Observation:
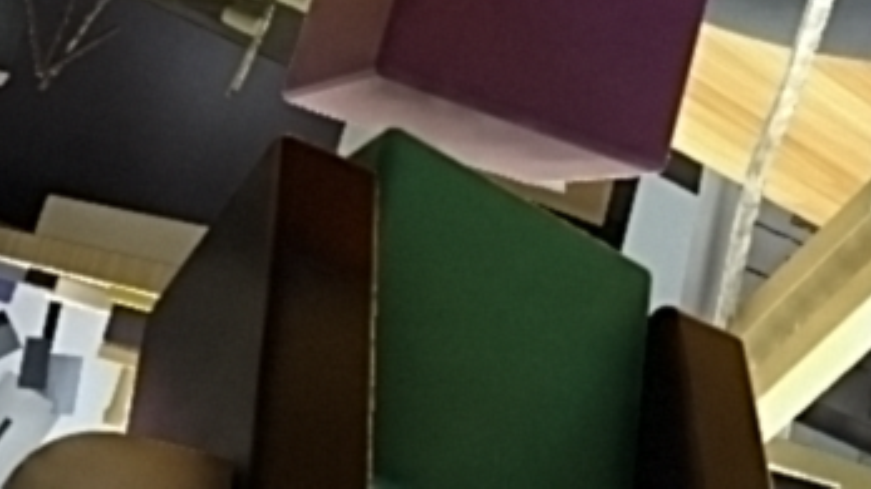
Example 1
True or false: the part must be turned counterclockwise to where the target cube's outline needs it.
True

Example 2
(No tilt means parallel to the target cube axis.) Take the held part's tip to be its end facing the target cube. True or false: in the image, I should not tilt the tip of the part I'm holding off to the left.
True

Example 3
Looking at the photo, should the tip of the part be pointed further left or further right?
It should be pointed further right.

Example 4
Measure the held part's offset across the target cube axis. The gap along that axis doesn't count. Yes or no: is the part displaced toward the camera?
Yes

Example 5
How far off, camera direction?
4 mm too close to the camera.

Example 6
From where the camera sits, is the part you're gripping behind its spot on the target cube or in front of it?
In front

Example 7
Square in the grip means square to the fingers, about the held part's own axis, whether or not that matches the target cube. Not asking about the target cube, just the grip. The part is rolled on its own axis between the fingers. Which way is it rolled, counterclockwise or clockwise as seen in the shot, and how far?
Clockwise, 7°

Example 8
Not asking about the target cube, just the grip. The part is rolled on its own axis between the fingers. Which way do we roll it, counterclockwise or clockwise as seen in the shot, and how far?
Counterclockwise, 7°

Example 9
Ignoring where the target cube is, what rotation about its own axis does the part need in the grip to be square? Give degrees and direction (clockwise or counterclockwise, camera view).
7° counterclockwise

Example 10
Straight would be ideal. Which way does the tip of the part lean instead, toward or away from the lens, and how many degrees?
Away from the lens, 26°

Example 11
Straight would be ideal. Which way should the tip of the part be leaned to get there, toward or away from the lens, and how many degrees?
Toward the lens, 26°

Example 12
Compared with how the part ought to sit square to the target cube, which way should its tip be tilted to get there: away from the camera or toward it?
Toward it
